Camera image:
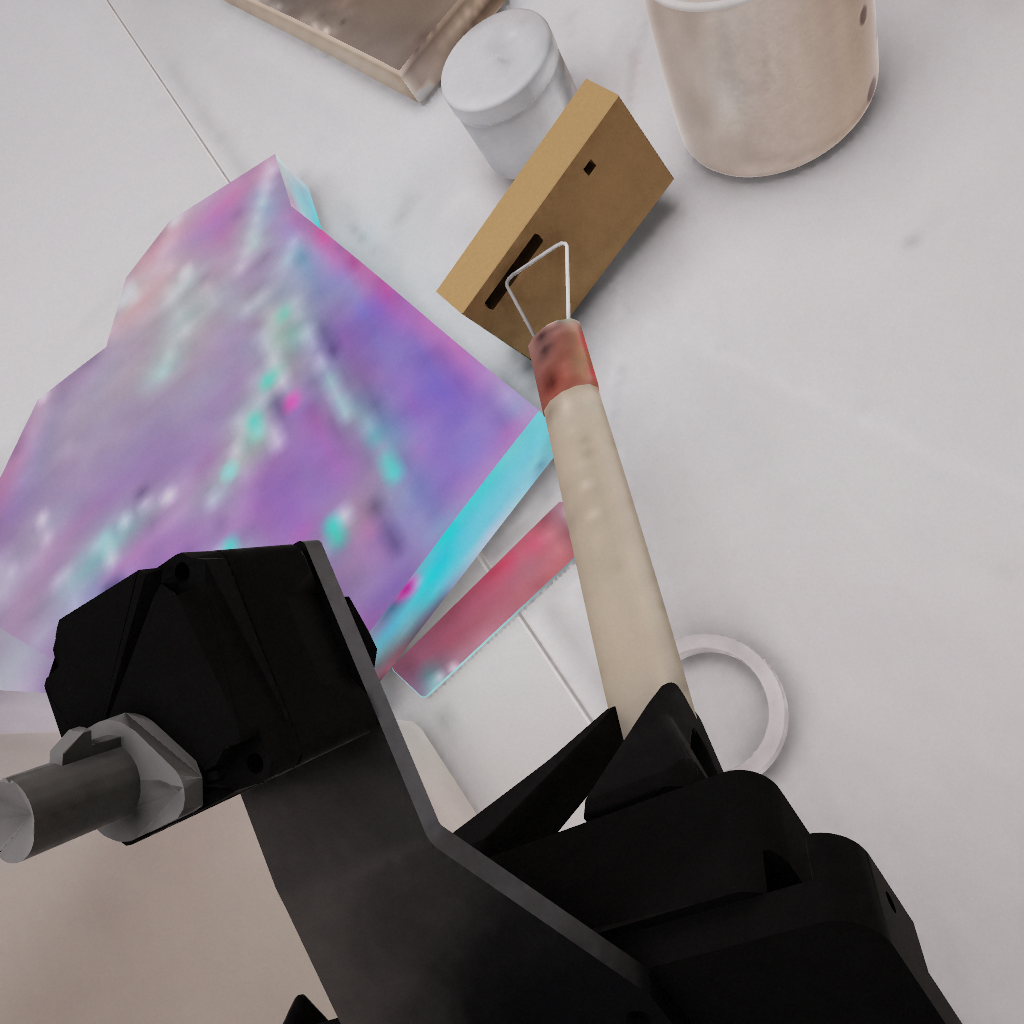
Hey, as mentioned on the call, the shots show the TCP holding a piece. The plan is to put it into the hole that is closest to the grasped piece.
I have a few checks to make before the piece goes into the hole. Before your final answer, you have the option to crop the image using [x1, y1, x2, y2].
[390, 100, 750, 460]
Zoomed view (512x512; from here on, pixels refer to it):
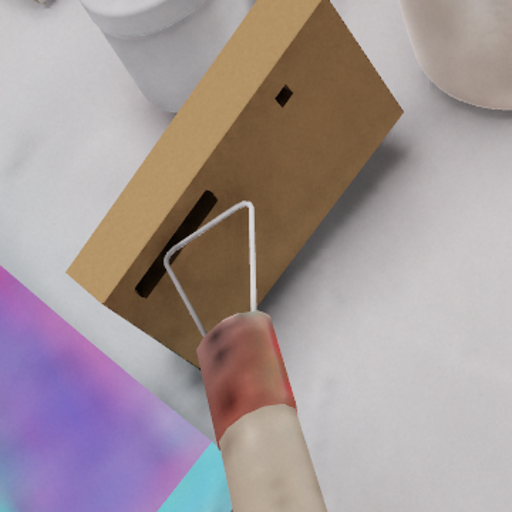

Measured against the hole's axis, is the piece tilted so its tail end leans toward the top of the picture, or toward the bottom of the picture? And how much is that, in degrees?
21° down

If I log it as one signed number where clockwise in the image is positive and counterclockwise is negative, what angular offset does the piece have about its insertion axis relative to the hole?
7°

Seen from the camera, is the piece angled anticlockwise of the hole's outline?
No

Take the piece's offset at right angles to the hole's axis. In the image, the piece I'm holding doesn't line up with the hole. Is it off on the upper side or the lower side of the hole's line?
upper

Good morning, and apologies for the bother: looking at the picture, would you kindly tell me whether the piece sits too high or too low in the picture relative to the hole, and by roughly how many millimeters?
Too high, by 9.7 mm

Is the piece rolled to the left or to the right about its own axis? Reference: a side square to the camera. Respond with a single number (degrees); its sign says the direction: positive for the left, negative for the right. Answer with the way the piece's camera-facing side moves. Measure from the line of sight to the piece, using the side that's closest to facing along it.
+20

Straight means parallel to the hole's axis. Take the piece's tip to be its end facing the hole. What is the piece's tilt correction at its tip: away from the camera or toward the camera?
The tip needs 20° toward the camera.

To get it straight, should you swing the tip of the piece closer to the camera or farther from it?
closer

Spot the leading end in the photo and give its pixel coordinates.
(205, 226)

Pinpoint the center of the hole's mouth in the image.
(175, 245)

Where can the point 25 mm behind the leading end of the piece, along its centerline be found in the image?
(218, 276)

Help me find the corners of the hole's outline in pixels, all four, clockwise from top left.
(207, 187), (219, 199), (145, 300), (132, 290)

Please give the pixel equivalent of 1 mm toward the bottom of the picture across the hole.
3.4

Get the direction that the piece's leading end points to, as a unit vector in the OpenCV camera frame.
[-0.13, -0.77, 0.62]

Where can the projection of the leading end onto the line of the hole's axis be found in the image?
(188, 254)

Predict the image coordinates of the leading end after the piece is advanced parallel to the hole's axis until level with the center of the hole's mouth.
(192, 216)
